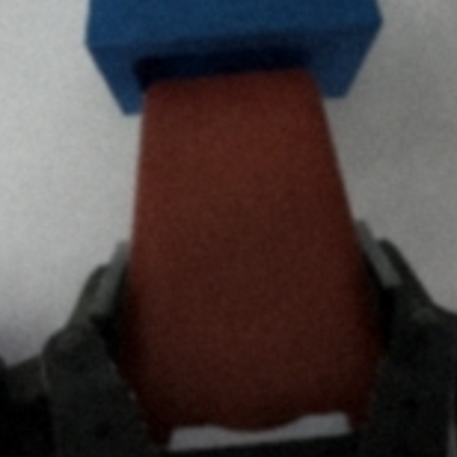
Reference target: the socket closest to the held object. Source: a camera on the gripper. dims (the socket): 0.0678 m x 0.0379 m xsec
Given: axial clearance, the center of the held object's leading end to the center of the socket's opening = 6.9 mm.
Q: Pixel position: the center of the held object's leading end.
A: [231, 93]
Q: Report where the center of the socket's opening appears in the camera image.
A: [224, 72]
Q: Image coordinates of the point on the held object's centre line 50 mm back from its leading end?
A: [242, 229]
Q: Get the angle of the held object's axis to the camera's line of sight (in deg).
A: 54.7°
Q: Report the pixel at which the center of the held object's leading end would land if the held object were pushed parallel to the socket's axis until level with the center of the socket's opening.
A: [230, 77]
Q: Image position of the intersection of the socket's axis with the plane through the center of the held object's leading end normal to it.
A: [225, 89]
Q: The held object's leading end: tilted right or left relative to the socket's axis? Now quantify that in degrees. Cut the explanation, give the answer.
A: 0.0°
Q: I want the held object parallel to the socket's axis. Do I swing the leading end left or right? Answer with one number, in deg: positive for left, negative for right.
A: 0.0
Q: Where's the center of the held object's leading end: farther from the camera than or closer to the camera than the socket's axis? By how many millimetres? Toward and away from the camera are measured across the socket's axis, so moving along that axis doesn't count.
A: Unclear from this view: probably between 1 mm closer and 11 mm farther. A closer look or another angle would help.
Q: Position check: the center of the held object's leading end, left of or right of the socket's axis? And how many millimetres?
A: Right, 2 mm
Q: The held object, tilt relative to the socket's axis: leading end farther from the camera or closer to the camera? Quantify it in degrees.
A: Farther, 13.7°
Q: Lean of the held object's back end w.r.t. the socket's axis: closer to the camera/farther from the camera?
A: Closer
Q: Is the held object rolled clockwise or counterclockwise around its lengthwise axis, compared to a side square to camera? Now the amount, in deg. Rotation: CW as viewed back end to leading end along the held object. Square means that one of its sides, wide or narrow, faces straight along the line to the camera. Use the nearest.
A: Counterclockwise, 0.1°
